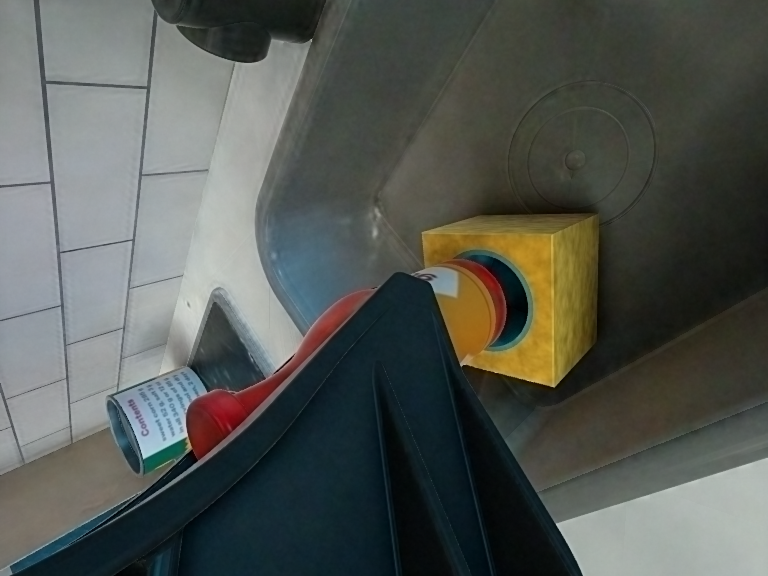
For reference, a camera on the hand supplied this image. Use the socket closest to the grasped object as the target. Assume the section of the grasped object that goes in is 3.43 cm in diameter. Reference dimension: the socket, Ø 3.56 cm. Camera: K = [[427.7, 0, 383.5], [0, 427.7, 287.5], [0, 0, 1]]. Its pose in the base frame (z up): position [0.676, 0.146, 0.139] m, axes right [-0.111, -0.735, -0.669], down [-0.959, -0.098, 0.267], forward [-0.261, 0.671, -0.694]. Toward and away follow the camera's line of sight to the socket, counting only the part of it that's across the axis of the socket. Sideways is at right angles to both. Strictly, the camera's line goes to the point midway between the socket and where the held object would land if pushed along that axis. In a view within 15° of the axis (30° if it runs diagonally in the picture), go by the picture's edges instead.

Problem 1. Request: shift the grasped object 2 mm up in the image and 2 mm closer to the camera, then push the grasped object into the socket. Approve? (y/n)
No. That move goes the wrong way. Tilt the grasped object's tail end 5 degrees farther from the camera, pivoting on its leading end. Move the grasped object 2 mm down in the image and 2 mm closer to the camera. Then guide it straight in.
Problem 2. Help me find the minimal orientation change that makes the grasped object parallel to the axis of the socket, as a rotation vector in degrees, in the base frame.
[-4, -2, 0]
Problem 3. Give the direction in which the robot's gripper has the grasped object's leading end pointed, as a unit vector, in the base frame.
[-0.04, 0.07, -1.00]
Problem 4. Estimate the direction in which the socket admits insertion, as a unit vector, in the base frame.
[0.00, 0.00, -1.00]
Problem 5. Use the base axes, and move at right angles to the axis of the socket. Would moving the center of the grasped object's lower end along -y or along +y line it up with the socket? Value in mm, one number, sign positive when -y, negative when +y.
3
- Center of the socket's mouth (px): (482, 301)
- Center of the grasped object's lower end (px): (464, 303)
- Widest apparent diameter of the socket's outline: 97 px
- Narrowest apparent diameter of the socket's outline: 80 px
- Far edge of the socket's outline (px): (449, 319)
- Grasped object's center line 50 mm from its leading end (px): (377, 351)
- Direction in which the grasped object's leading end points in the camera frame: [0.62, -0.23, 0.75]
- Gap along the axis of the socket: 7 mm
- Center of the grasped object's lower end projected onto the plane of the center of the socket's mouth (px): (474, 298)
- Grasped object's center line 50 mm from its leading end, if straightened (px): (368, 355)
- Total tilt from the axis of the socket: 5 degrees
